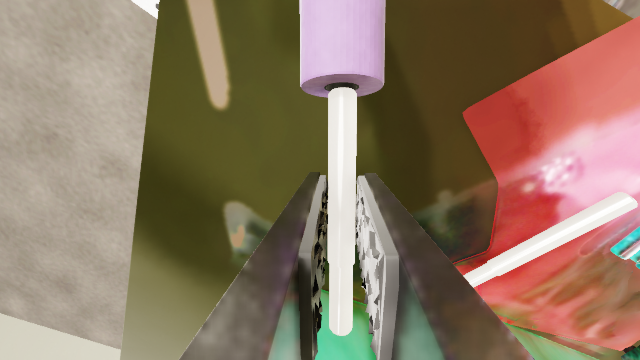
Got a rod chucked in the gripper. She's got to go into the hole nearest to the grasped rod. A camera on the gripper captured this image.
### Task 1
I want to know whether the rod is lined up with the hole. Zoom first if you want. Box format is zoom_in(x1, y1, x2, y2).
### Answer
zoom_in(270, 50, 420, 200)
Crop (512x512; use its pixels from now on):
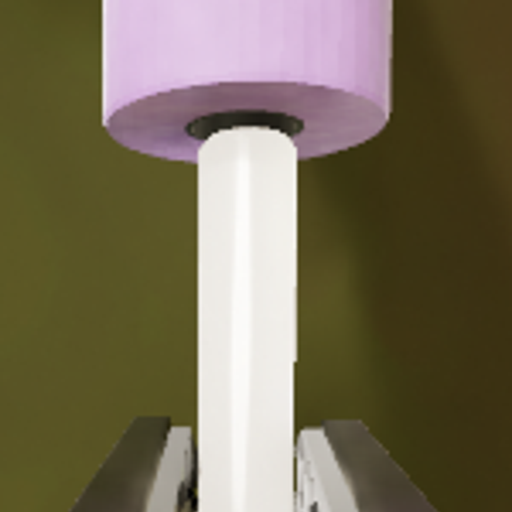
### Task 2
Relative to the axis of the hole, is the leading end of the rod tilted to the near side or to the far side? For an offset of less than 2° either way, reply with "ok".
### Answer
ok
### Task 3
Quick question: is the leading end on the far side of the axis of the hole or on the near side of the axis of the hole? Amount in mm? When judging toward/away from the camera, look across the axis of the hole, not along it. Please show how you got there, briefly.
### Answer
Leading end at (247, 139), hole at (244, 128)
Gap along the axis ≈ 1.5 mm
Pushed straight in, it lands at (247, 123)
Its miss has a component of 5.1 px to the near side
Scale that way ≈ 2.97 px/mm
Offset = 5.1 / 2.97 = 1.7 mm
=> 1.7 mm to the near side
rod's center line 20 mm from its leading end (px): (245, 343)
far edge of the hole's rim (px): (244, 143)
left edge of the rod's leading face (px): (198, 140)
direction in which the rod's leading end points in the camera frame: [0.00, -1.00, -0.07]
